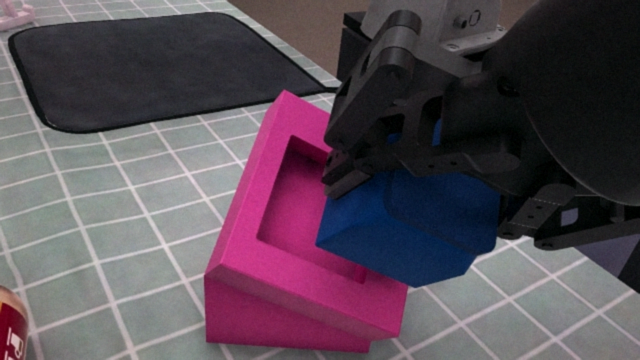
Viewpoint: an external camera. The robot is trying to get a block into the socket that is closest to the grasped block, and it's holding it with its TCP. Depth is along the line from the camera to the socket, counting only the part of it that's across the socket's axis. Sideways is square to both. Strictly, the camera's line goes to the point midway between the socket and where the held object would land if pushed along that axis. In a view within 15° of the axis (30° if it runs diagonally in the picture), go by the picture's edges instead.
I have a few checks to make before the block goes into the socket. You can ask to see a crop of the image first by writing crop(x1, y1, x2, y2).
crop(140, 0, 500, 360)
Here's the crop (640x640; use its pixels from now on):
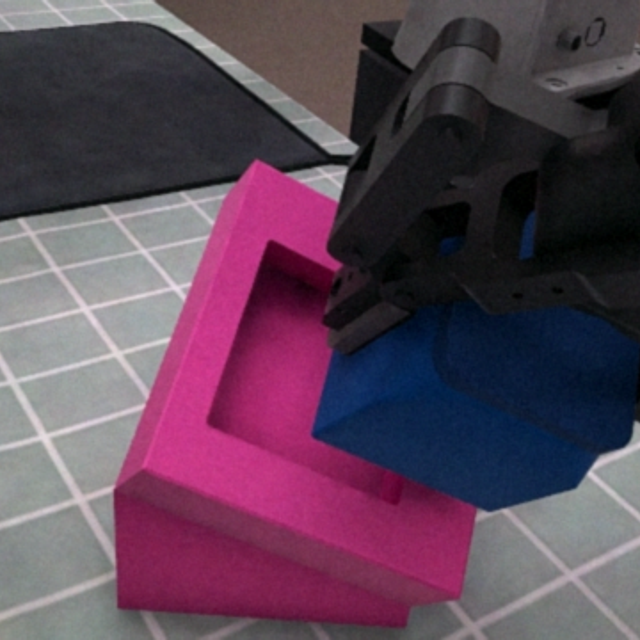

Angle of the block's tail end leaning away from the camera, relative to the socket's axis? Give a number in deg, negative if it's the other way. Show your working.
If it were straight, the block would be seen about 37° from end-on
It's seen about 37° from end-on
Its tail end leans 37 - 37 = 0°
=> 0

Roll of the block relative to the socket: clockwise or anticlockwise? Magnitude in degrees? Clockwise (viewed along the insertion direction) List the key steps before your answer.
Across its leading end, its midline runs from (334,340) to (506,419)
Matched to the socket, that would run from (335,338) to (506,421)
So it's rolled about 1° anticlockwise
=> Anticlockwise, 1 degree

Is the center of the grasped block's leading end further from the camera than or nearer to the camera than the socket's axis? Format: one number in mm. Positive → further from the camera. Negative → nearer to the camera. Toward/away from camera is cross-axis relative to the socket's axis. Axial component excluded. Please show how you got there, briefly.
Leading end at (423,381), socket at (332,369)
Gap along the axis ≈ 18.5 mm
Pushed straight in, it lands at (392,397)
Its miss has a component of 38.4 px further from the camera
Scale that way ≈ 2.67 px/mm
Offset = 38.4 / 2.67 = 14.4 mm
=> 14.4

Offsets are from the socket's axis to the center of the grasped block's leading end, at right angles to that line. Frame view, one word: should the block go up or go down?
up
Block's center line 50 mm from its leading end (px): (528,326)
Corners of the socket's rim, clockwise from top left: (268,237), (440,324), (398,507), (204,424)
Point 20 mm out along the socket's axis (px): (362,350)
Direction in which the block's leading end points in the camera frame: [-0.45, 0.33, 0.83]
